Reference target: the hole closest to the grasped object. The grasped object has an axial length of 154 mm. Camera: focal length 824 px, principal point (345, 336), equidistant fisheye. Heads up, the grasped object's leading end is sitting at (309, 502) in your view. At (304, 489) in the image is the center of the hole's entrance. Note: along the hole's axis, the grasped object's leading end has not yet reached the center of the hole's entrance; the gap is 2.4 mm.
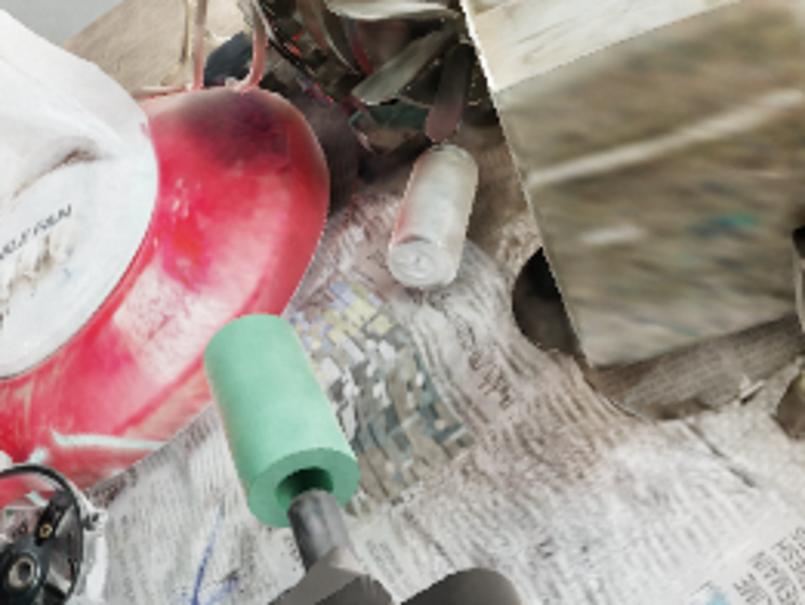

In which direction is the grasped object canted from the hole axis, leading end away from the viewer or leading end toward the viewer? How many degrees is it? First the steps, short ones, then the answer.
If it were straight, the grasped object would be seen about 52° from end-on
It's seen about 56° from end-on
Its rear end leans 56 - 52 = 4° away from the viewer, so its leading end points toward the viewer
=> 4 degrees toward

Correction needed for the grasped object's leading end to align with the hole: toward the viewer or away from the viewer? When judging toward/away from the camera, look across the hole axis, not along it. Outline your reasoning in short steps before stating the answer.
Leading end at (309, 502), hole at (304, 489)
Gap along the axis ≈ 2.4 mm
Pushed straight in, it lands at (306, 495)
Its miss has a component of 5.8 px away from the viewer
Scale that way ≈ 2.59 px/mm
Offset = 5.8 / 2.59 = 2.2 mm
=> toward
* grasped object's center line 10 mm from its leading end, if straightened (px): (322, 533)
